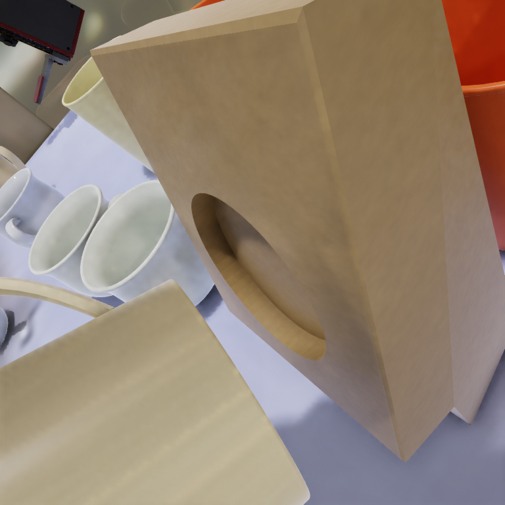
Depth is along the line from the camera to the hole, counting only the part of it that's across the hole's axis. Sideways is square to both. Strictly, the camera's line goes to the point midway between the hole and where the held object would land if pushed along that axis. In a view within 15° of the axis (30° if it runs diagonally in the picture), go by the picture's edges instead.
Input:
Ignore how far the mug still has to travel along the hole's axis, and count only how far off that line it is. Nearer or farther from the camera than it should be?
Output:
nearer
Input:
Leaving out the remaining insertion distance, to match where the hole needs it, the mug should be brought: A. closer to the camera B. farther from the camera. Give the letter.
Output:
B
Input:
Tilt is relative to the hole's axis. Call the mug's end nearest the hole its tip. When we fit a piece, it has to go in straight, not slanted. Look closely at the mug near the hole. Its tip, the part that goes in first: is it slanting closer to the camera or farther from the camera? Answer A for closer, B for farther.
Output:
A
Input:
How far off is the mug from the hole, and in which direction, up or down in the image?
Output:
20.9 mm down
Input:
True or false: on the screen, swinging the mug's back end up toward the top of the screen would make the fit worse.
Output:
True
